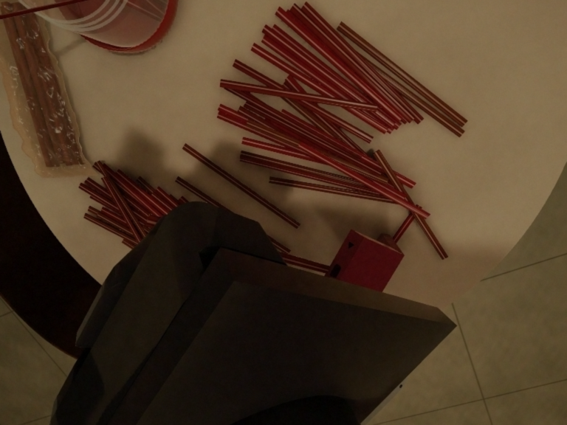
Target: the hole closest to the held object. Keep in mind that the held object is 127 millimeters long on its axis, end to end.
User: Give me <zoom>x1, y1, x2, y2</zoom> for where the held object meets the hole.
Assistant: <zoom>280, 210, 380, 310</zoom>
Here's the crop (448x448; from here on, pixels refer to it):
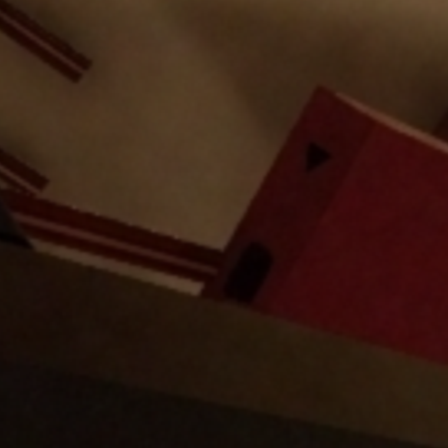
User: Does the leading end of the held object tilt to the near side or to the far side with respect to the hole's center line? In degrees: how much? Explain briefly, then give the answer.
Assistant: If it were straight, the held object would be seen about 41° from end-on
It's seen about 41° from end-on
Its back end leans 41 - 41 = 0°
Answer: 0°
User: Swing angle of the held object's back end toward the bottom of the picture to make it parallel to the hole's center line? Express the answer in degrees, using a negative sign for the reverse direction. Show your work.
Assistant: Leading end at (215,268)
30 mm back along its center line: (85,231)
If it were straight, that would be at (85,230)
The difference has a component of 1.6 px toward the bottom of the picture
At about 6.92 px/mm, that's 1.6 / 6.92 = 0.2 mm
Its back end leans asin(0.2 / 30) = 0° that way
Answer: 0
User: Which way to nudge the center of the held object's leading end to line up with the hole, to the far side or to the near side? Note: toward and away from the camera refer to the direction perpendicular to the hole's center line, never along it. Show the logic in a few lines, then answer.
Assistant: Leading end at (215,268), hole at (248,275)
Gap along the axis ≈ 1.9 mm
Pushed straight in, it lands at (223,270)
Its miss has a component of 25.1 px to the far side
Scale that way ≈ 4.88 px/mm
Offset = 25.1 / 4.88 = 5.1 mm
Answer: near side
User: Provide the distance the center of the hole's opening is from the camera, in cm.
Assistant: 21.0 cm
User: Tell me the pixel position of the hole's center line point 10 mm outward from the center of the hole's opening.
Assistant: (207,263)
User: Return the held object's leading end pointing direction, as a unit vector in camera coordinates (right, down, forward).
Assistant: [0.74, 0.30, 0.61]
